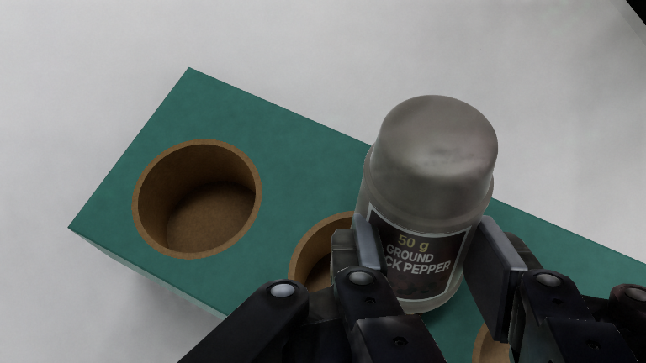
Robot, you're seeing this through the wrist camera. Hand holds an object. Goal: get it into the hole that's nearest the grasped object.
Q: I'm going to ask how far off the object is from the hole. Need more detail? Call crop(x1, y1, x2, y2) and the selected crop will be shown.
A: crop(240, 23, 580, 363)
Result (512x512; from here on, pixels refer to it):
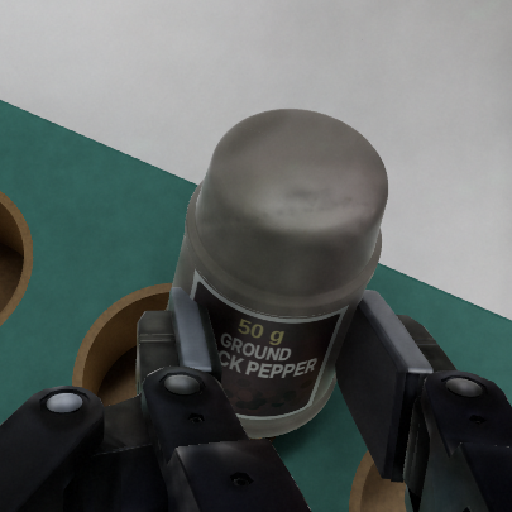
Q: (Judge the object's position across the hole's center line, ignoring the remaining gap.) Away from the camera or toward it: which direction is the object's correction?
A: Toward the camera.
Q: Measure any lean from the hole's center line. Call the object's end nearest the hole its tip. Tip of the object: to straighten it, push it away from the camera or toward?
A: Away
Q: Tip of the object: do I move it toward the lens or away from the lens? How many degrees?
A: Away from the lens, 13°
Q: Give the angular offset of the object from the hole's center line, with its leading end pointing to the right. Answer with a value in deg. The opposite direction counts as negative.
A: -1
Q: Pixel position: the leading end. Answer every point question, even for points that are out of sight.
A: [245, 354]
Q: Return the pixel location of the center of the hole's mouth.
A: [178, 382]
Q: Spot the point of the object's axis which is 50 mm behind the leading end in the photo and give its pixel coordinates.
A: [282, 229]
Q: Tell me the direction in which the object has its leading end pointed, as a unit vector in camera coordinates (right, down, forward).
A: [-0.03, 0.60, 0.80]
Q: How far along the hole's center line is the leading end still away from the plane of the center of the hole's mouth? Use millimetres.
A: Unclear from nearly end-on: about 3 to 24 mm. A look from the side would settle it.
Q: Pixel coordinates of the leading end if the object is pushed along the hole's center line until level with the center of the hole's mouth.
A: [241, 363]
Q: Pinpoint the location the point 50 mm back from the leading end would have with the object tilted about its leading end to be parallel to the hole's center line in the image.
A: [270, 278]
